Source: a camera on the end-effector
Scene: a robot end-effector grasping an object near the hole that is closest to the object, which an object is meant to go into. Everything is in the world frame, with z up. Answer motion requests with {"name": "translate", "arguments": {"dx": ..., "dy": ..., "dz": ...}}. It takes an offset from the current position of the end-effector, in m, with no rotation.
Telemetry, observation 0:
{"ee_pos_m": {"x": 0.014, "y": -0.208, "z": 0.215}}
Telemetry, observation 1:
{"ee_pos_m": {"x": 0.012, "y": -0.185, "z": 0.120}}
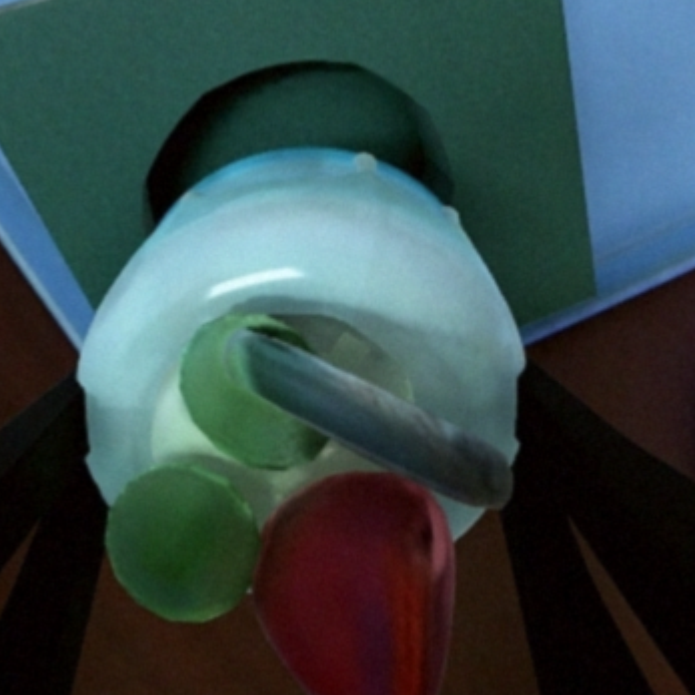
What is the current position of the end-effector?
{"x": 0.012, "y": -0.185, "z": 0.120}

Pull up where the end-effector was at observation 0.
{"x": 0.014, "y": -0.208, "z": 0.215}
